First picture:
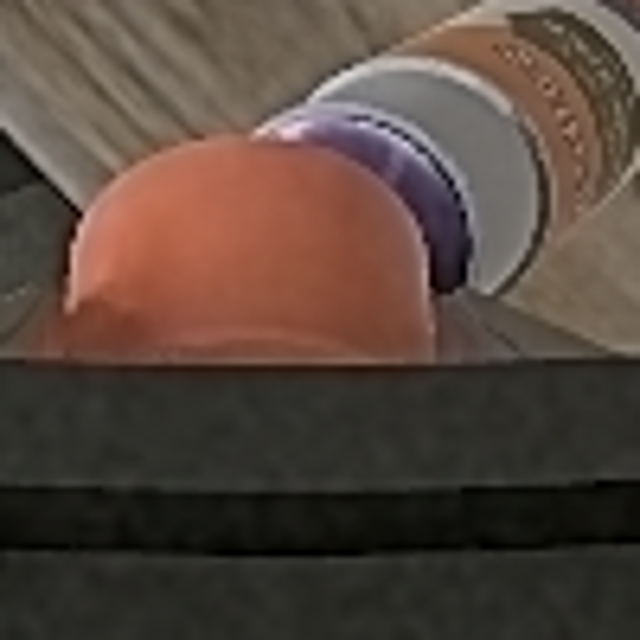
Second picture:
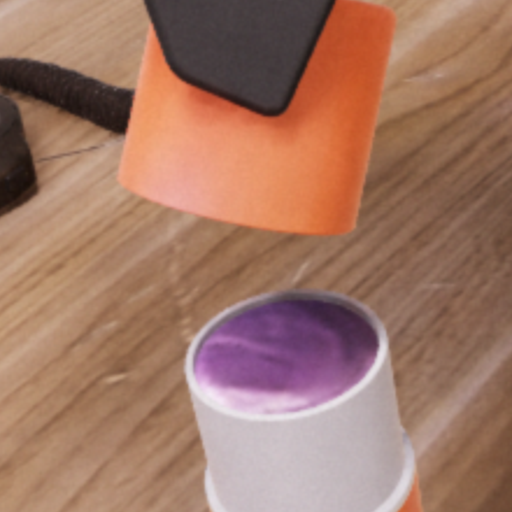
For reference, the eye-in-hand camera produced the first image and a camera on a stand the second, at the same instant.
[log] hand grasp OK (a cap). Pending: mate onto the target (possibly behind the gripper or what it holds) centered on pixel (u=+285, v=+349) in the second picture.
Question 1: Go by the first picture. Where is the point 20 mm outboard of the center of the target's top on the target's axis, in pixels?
x=255, y=294

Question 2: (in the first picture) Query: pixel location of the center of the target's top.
x=343, y=238

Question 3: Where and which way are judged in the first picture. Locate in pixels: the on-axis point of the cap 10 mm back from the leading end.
x=249, y=352

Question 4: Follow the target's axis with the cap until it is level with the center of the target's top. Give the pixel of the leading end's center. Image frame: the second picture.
x=267, y=352

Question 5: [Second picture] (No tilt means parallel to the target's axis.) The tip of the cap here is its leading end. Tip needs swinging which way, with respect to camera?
Away from the camera.

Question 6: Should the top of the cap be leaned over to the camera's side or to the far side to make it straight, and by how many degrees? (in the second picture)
To the camera's side, 21 degrees.

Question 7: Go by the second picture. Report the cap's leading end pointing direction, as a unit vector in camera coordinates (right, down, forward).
[-0.20, 0.97, 0.12]

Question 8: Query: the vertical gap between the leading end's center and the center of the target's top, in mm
21

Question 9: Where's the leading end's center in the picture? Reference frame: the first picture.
x=248, y=273

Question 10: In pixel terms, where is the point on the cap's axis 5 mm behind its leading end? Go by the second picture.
x=245, y=158

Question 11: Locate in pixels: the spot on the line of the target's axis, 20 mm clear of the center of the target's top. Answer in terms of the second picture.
x=257, y=209

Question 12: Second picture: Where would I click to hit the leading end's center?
x=236, y=202

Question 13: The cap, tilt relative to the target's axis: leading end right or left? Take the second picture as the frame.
left

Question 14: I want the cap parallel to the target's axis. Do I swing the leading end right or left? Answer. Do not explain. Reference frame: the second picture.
right

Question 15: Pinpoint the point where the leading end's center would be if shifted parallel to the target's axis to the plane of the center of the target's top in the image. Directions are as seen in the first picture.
x=343, y=214
